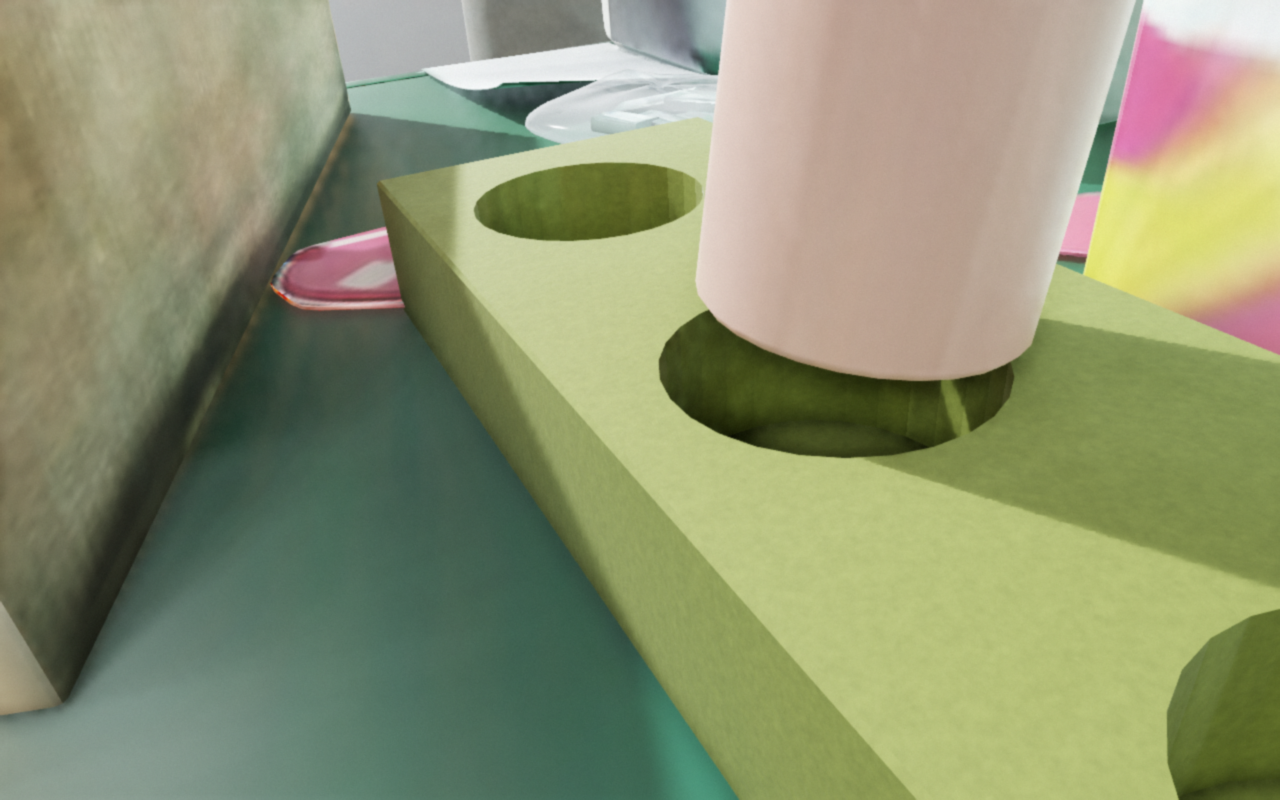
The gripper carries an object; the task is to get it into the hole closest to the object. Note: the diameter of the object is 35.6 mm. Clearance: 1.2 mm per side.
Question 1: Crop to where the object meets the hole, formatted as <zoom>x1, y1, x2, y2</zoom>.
<zoom>520, 0, 1210, 690</zoom>
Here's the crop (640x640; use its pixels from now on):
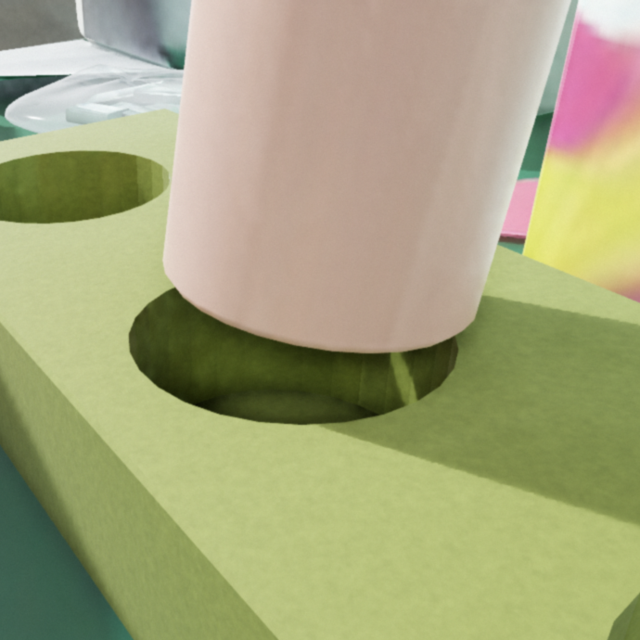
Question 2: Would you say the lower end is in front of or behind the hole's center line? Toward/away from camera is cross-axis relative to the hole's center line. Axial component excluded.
behind
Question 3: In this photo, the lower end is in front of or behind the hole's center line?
behind
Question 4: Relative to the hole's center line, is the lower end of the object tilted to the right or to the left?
left
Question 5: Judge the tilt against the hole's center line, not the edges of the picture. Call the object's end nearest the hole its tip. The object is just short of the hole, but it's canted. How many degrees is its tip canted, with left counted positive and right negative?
+7°
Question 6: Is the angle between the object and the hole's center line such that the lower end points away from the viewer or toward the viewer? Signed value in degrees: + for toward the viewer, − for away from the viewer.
+4
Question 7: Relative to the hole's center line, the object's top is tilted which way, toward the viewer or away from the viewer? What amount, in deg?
4 degrees away
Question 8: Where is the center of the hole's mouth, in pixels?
(287, 333)
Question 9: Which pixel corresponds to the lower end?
(313, 287)
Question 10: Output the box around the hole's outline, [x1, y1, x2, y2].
[129, 266, 456, 423]
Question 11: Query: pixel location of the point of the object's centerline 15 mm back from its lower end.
(339, 159)
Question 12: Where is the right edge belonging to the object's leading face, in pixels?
(472, 310)
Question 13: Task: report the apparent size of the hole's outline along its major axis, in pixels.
327
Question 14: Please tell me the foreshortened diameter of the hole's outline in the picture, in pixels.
157
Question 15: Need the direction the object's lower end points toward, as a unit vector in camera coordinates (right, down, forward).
[-0.08, 0.88, 0.47]
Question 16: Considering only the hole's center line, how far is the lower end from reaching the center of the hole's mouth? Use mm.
5.3 mm
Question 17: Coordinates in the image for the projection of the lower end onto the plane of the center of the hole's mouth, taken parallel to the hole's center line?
(311, 326)
